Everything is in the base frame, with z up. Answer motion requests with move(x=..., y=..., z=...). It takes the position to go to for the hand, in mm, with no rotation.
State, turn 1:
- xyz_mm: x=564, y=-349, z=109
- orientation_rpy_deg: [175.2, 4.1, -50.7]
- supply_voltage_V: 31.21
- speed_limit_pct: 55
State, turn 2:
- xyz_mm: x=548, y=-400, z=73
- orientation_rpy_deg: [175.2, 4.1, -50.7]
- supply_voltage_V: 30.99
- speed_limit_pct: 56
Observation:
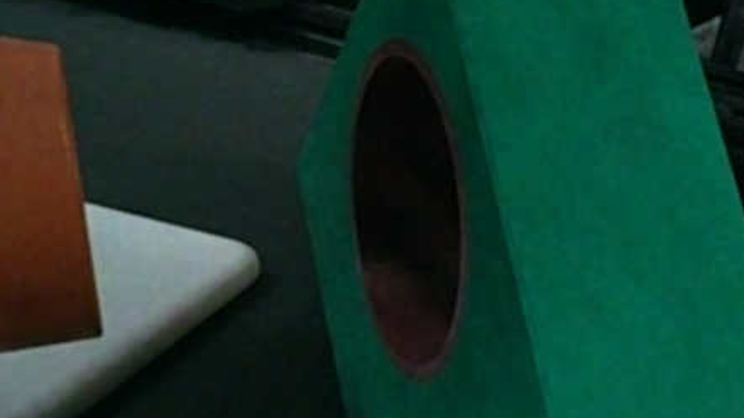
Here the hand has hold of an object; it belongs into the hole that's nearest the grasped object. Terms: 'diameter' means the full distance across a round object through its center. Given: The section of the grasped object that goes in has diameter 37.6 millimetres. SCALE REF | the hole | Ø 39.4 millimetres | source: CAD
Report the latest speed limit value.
56%
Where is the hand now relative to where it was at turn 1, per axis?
x=-16, y=-51, z=-36
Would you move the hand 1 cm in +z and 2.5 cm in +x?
move(x=573, y=-400, z=83)
